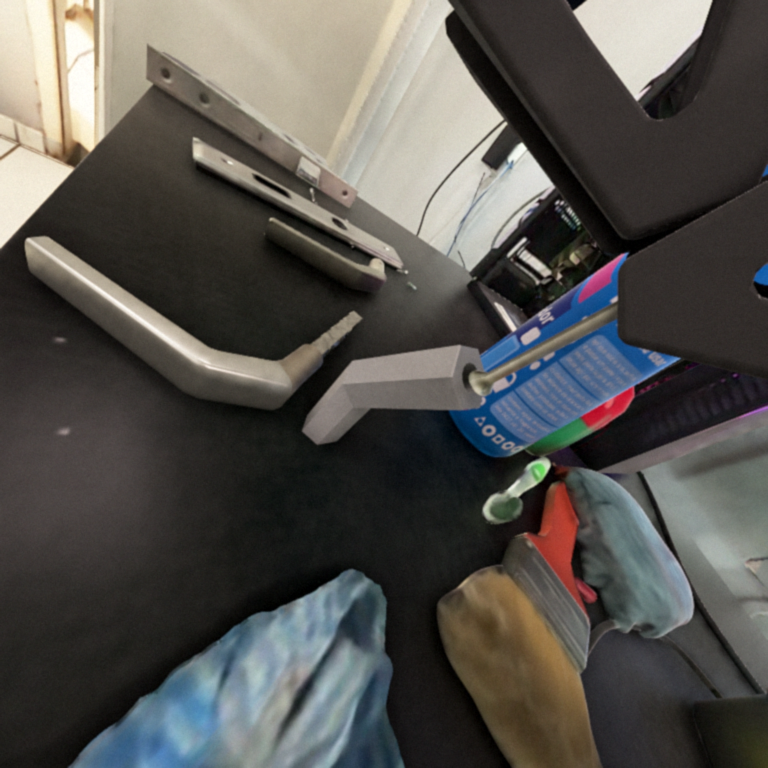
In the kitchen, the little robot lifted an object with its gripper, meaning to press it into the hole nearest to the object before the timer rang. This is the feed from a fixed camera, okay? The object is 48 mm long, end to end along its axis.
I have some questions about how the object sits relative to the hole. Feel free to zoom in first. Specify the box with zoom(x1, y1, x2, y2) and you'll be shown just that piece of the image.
zoom(430, 270, 620, 460)
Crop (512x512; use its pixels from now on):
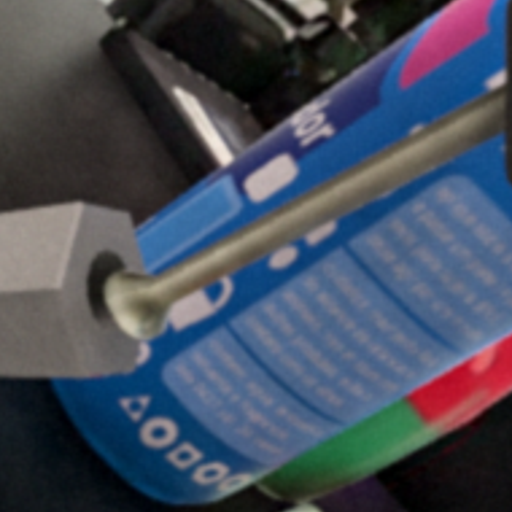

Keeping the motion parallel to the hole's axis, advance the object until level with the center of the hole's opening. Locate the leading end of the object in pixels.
(106, 309)

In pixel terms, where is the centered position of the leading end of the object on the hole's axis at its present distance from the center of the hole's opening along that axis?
(132, 289)

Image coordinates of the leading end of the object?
(128, 308)

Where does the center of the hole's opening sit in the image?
(110, 290)

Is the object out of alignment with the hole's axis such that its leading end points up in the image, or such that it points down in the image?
Down

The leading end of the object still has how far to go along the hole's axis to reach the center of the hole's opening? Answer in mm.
2.4 mm

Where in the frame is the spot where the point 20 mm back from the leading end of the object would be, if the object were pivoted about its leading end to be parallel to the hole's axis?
(369, 298)

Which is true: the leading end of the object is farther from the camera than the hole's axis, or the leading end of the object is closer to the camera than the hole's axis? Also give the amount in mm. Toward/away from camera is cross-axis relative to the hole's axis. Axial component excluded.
1.0 mm closer

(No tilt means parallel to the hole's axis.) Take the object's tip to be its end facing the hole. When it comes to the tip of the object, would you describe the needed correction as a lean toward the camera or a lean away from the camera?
Toward

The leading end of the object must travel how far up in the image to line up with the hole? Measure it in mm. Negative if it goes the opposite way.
+1.8

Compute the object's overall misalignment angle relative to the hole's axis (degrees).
24
